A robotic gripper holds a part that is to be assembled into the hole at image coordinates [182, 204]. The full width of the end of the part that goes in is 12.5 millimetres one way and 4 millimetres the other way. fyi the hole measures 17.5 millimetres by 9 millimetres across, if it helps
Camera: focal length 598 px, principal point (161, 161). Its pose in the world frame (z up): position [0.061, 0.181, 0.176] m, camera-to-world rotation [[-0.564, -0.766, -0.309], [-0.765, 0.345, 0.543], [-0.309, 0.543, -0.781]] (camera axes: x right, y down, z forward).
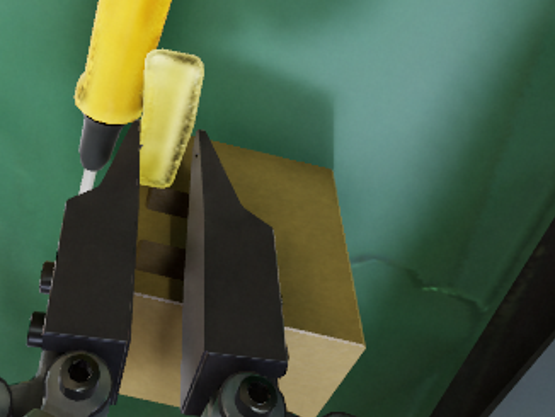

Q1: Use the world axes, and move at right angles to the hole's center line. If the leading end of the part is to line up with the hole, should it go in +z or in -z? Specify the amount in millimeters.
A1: 2 mm +z
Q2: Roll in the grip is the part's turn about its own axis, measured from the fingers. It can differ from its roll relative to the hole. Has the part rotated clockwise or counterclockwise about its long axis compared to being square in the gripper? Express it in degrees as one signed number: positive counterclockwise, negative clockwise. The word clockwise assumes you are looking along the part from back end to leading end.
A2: +3
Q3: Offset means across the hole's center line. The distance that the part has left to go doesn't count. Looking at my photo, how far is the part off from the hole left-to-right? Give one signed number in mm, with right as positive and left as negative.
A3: -9 mm
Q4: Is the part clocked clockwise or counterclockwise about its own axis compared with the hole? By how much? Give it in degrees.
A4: 8 degrees counterclockwise
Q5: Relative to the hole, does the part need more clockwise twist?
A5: Yes.
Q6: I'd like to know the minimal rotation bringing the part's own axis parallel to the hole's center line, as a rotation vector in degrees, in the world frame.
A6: [0, 0, 0]
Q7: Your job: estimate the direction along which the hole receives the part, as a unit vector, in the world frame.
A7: [-0.66, 0.75, 0.00]
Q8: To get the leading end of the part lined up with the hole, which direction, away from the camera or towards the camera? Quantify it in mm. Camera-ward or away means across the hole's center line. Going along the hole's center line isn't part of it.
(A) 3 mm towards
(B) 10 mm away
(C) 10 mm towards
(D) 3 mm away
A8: A
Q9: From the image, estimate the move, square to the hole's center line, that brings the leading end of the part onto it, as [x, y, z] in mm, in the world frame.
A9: [-7.3, -6.4, 2.1]
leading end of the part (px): (148, 182)
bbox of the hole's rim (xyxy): [144, 184, 218, 225]
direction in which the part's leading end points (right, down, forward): [-0.21, 0.76, 0.61]
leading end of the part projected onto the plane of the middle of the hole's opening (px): (147, 184)
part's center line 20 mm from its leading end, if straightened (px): (165, 115)
